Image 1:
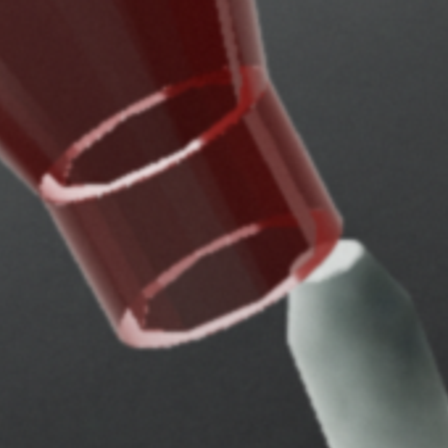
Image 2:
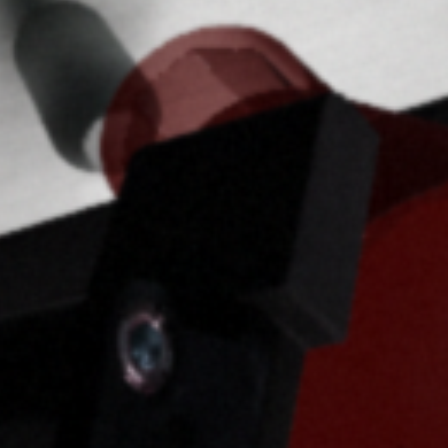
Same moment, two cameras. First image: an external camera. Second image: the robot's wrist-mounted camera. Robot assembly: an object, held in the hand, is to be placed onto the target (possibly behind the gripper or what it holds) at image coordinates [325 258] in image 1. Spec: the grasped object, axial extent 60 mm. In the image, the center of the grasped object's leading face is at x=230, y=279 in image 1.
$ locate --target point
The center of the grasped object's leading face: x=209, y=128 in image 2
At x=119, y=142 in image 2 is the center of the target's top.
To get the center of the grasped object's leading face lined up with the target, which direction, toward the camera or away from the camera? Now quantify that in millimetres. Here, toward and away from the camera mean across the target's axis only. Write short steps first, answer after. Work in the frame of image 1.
Image 1: leading end at x=230, y=279, target at x=325, y=258
Image 2: leading end at x=209, y=128, target at x=119, y=142
Let g be the gap along the axis, d the offset away from image 1's camera, and s the offset to the right in image 1
s ≈ -10.2 mm
In image 1 it looks 1.6 mm out along the axis: 0.9 g + 0.45 d + 0.01 s = 1.6
In image 2 it looks 4.0 mm out along the axis: 0.41 g + 0.82 d - 0.4 s = 4.0
Solving: g = 2.6 mm, d = -1.4 mm
Final answer: 1.4 mm away
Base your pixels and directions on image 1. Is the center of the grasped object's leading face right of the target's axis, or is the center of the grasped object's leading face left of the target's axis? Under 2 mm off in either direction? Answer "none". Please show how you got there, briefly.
Leading end at x=230, y=279, target at x=325, y=258
Gap along the axis ≈ 2.5 mm
Pushed straight on, it lands at x=238, y=298
Its miss has a component of 96.1 px left
Scale that way ≈ 9.41 px/mm
Offset = 96.1 / 9.41 = 10.2 mm
Final answer: left
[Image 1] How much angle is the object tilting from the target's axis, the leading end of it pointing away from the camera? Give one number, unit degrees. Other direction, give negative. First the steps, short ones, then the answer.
If it were straight, the object would be seen about 64° from end-on
It's seen about 71° from end-on
Its tail end leans 71 - 64 = 7° away from the camera, so its leading end points toward the camera
Final answer: -7
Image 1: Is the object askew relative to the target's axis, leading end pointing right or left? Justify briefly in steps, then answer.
Leading end at x=230, y=279
30 mm back along its center line: x=100, y=37
If it were straight, that would be at x=131, y=33
The difference has a component of 30.2 px left
At about 9.78 px/mm, that's 30.2 / 9.78 = 3.1 mm
Its tail end leans asin(3.1 / 30) = 6° that way, so its leading end points right
Final answer: right
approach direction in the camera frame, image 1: [0.37, 0.83, 0.42]
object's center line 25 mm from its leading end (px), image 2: x=297, y=233
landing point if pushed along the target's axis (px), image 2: x=203, y=121
